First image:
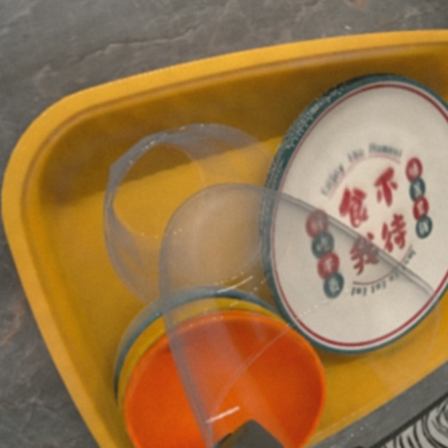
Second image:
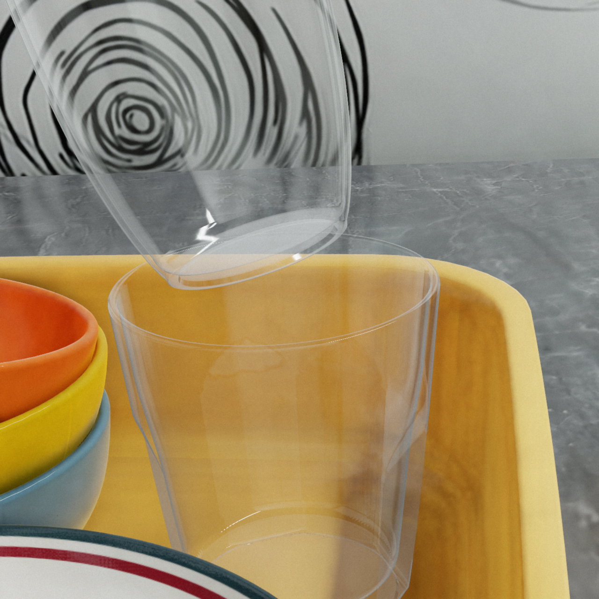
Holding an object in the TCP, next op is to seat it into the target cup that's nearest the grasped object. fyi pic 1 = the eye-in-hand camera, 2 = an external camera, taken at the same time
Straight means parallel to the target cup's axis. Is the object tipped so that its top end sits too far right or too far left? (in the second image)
left

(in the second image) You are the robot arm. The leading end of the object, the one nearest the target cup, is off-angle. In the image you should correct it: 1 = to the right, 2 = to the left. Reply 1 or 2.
2

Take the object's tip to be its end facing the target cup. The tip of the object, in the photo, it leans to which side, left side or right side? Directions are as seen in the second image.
right

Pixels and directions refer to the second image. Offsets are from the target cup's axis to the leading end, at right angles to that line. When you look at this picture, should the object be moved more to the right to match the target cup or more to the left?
right

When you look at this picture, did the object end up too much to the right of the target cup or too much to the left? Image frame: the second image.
left

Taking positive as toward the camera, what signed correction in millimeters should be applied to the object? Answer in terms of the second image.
-1.4 mm

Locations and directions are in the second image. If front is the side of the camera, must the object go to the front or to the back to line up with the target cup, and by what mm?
To the back, 1.4 mm.

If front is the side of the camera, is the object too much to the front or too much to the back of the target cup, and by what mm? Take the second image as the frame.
Too much to the front, 1.4 mm.

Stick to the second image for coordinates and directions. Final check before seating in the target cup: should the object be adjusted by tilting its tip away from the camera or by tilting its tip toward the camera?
It should be adjusted by tilting its tip 5° away from the camera.

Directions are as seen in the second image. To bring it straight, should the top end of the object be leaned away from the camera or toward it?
Lean it 5 degrees toward the camera.
